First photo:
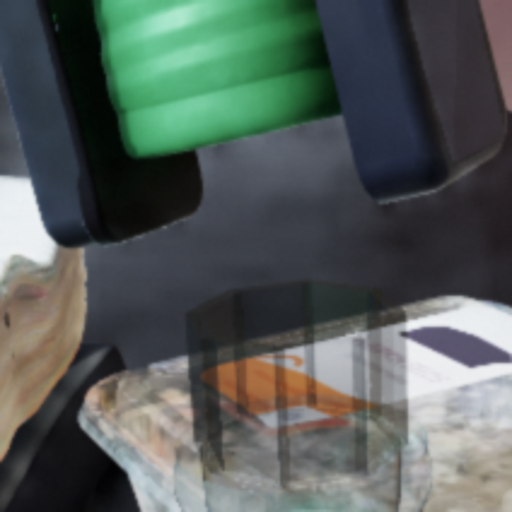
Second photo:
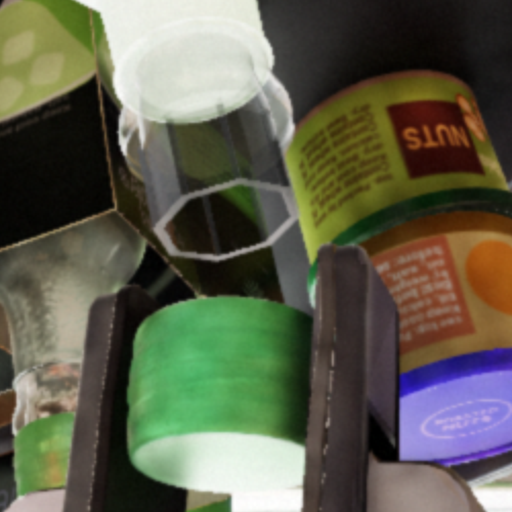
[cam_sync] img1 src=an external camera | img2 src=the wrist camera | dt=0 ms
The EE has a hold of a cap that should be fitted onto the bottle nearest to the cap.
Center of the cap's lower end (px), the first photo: [261, 130]
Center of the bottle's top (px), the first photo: [293, 312]
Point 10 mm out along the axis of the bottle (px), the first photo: [288, 210]
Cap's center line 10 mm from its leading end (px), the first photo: [239, 22]
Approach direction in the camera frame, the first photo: [0.09, 0.92, 0.38]
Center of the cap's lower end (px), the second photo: [233, 336]
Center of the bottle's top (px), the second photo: [227, 222]
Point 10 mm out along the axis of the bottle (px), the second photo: [241, 284]
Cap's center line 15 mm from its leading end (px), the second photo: [229, 446]
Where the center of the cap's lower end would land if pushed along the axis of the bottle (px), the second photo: [209, 226]
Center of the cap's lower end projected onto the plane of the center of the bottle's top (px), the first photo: [271, 308]

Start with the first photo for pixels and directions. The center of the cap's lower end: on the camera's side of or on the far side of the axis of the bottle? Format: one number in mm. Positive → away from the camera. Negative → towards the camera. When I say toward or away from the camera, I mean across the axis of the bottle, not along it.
+1.7

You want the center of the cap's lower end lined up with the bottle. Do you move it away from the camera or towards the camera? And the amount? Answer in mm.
Towards, 1.7 mm

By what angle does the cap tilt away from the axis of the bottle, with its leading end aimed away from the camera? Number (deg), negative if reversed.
-9

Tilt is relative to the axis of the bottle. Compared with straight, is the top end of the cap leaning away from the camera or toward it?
Away

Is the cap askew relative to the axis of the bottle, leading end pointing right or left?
Right

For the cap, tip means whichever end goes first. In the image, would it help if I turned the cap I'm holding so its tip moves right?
No

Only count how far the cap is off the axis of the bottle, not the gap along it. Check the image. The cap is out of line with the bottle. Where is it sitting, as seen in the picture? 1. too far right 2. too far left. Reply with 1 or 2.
2

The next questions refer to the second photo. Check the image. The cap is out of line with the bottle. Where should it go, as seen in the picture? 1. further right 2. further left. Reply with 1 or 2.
1
